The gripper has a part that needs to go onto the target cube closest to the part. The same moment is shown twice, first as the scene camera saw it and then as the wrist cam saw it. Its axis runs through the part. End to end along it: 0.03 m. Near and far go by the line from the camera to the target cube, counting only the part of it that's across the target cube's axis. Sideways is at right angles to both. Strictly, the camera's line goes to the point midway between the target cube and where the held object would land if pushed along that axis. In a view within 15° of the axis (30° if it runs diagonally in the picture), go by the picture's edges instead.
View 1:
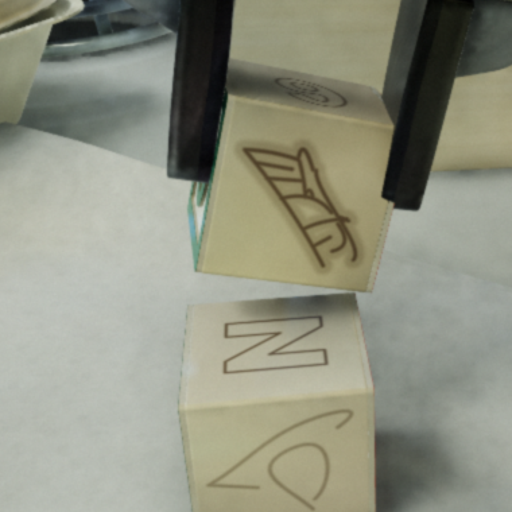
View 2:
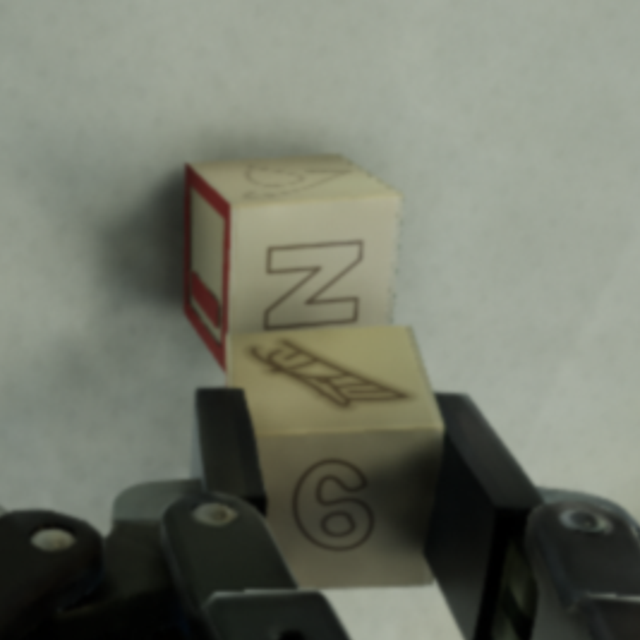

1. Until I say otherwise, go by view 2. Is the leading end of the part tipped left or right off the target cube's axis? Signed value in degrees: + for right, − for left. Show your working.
Leading end at (316, 404)
20 mm back along its center line: (328, 475)
If it were straight, that would be at (362, 461)
The difference has a component of 34.7 px left
At about 6.58 px/mm, that's 34.7 / 6.58 = 5.3 mm
Its back end leans asin(5.3 / 20) = 15° that way, so its leading end points right
So: +15
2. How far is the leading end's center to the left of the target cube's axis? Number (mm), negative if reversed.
+12.9
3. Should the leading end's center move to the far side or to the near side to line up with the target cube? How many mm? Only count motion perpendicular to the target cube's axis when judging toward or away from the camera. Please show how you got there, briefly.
View 2: leading end at (316, 404), target cube at (313, 285)
View 1: leading end at (275, 249), target cube at (274, 343)
Let g be the gap along the axis, d the offset away from view 2's camera, and s the offset to the right in view 2
s ≈ -12.9 mm
In view 2 it looks 14.4 mm out along the axis: 0.48 g + 0.87 d + 0.06 s = 14.4
In view 1 it looks 16.6 mm out along the axis: 0.83 g + 0.43 d - 0.37 s = 16.6
Solving: g = 7.3 mm, d = 13.4 mm
So: 13.4 mm to the near side
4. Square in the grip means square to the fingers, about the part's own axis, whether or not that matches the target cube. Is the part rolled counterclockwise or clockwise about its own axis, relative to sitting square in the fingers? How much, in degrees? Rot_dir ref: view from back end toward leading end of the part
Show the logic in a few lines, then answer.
Across its leading end, its midline runs from (228, 408) to (405, 400)
Square in the fingers, that would run from (228, 400) to (404, 409)
So it's rolled about 7° counterclockwise
So: 7° counterclockwise
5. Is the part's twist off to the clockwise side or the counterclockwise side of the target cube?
counterclockwise
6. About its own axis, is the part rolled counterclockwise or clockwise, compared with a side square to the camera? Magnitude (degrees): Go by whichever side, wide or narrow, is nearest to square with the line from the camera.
8° clockwise
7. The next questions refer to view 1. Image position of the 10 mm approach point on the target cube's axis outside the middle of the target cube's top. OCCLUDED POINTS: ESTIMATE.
(271, 291)
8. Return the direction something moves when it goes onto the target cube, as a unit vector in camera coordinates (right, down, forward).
[-0.02, 0.88, 0.48]
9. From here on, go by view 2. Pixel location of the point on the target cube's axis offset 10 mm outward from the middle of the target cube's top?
(335, 306)
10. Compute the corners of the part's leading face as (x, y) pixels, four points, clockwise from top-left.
(224, 332), (409, 322), (402, 472), (231, 479)
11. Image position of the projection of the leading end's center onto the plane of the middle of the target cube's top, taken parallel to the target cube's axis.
(301, 386)
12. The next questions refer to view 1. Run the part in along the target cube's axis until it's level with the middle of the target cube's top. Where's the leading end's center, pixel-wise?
(277, 285)
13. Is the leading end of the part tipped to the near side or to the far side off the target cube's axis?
Near side
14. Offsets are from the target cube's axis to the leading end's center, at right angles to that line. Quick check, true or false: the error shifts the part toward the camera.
False
